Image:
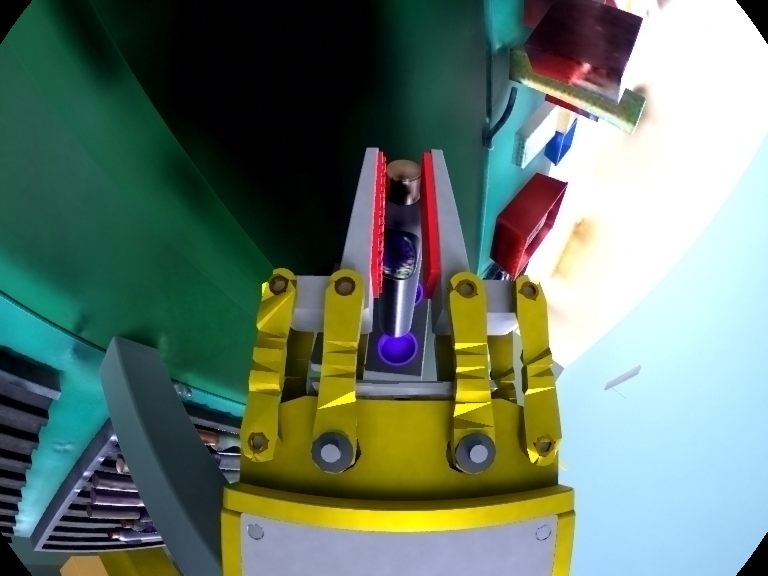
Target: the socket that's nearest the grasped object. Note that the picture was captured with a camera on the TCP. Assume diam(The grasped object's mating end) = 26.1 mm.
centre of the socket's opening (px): (397, 346)
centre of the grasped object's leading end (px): (395, 323)
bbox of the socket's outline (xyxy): [379, 330, 415, 363]
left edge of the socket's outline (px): (380, 349)
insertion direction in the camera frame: [0.11, 0.55, 0.83]
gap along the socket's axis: 31.5 mm
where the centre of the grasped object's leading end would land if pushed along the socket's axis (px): (397, 339)
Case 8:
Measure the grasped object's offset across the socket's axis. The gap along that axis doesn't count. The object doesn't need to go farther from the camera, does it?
No, it doesn't.
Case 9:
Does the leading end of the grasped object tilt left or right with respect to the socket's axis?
left
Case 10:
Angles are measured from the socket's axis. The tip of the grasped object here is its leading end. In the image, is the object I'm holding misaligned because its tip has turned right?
No
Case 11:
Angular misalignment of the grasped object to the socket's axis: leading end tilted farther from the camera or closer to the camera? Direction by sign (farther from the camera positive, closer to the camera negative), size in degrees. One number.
2
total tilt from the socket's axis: 6 deg
